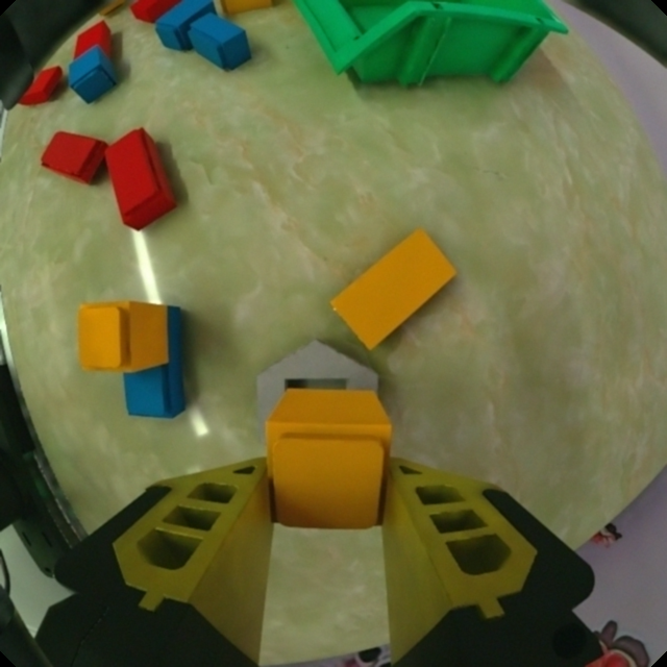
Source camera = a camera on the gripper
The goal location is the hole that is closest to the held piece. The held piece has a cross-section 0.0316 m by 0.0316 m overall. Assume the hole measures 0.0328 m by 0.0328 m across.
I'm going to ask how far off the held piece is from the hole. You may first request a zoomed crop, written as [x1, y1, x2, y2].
[230, 330, 420, 520]
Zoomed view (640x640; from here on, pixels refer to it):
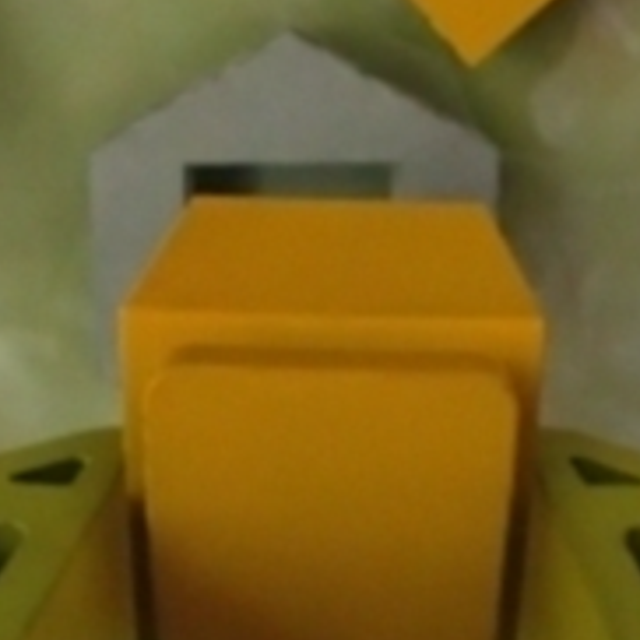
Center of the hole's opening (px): (294, 268)
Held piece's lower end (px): (335, 337)
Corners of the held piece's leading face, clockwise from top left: (193, 195), (484, 202), (469, 464), (195, 457)
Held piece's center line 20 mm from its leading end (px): (332, 410)
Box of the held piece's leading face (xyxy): [193, 195, 484, 464]
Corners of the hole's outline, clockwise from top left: (182, 163), (402, 160), (402, 366), (190, 370)
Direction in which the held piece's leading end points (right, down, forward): [0.00, -0.05, 1.00]
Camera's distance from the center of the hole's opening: 16.3 cm
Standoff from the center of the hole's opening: 4.38 cm
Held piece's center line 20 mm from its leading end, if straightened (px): (345, 407)
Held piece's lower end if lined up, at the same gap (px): (296, 372)
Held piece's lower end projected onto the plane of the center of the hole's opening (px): (322, 242)

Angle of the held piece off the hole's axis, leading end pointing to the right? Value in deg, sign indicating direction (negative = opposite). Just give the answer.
+3.4

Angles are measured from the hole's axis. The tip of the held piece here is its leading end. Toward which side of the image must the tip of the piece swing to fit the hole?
Left

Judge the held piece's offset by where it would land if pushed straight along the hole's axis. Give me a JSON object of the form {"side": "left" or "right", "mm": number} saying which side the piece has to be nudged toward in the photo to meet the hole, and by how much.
{"side": "left", "mm": 4.3}

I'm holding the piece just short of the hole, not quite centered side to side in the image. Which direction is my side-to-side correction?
Leftward.

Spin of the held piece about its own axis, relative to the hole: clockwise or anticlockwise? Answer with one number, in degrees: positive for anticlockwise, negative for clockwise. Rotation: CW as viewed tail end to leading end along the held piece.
-1.8

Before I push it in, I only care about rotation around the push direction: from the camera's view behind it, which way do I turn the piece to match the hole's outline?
Counterclockwise

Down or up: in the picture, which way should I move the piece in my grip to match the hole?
down
